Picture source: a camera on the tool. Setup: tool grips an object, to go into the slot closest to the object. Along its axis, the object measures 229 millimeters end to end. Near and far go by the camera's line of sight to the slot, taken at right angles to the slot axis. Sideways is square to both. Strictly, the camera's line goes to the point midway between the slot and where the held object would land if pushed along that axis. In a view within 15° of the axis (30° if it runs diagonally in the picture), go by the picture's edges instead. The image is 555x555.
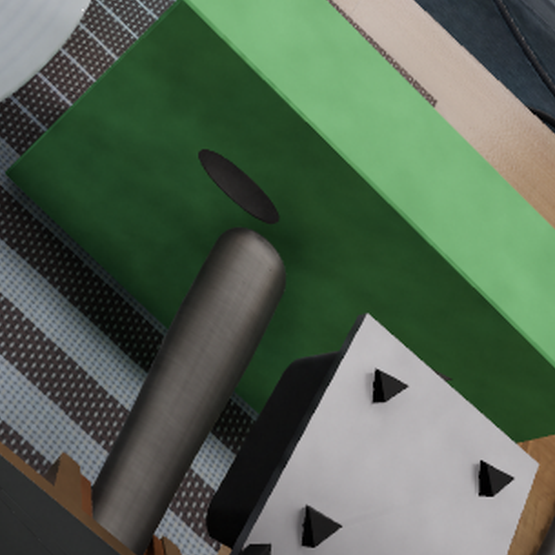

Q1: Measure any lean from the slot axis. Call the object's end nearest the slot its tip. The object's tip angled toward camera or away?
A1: away

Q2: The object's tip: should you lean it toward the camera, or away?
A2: toward

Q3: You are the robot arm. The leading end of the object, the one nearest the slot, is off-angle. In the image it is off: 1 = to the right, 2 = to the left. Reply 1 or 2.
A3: 2

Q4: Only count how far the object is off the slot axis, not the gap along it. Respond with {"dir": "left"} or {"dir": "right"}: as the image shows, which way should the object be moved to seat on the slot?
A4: {"dir": "left"}

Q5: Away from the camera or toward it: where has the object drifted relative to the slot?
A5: Away from it

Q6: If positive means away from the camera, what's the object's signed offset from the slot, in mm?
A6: +6.3 mm
